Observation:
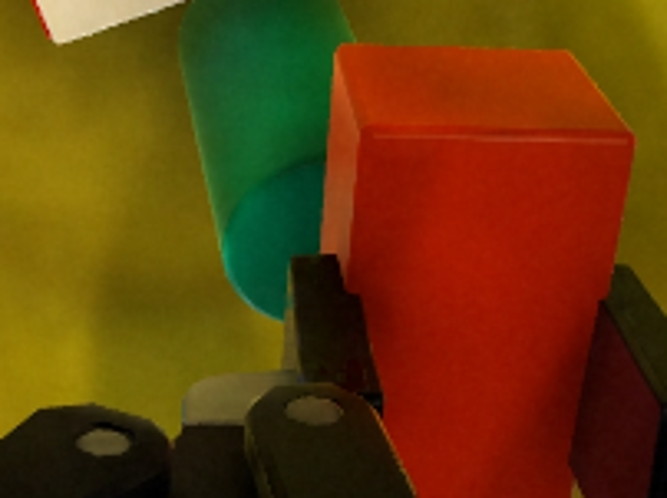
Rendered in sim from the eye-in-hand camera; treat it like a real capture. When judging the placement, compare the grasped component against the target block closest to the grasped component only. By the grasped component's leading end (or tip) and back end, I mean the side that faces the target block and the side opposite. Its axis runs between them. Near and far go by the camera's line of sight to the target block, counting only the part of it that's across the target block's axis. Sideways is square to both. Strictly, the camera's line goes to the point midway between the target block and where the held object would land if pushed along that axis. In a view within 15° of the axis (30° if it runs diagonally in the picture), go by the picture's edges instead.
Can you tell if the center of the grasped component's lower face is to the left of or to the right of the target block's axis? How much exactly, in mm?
right, 11.5 mm
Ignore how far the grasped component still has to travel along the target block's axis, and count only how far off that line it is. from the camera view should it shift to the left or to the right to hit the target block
to the left
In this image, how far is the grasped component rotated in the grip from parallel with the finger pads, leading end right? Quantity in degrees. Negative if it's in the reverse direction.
0.2
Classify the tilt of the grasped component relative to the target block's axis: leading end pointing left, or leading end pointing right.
right
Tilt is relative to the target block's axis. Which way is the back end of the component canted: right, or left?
It's canted left.
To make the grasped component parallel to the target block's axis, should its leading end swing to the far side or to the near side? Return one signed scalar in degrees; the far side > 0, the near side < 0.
-11.6
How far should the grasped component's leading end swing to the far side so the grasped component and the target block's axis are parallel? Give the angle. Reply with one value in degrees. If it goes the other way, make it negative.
-11.6
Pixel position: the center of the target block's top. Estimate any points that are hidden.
[327, 246]
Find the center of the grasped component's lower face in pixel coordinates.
[427, 266]
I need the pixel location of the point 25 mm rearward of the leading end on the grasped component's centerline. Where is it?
[458, 361]
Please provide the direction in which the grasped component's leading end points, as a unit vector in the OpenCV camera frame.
[0.00, -0.47, 0.89]
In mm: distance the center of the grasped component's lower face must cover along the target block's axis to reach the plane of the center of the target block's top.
8.2 mm
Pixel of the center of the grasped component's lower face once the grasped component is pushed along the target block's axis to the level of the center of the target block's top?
[413, 231]
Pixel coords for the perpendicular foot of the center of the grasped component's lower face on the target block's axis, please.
[339, 282]
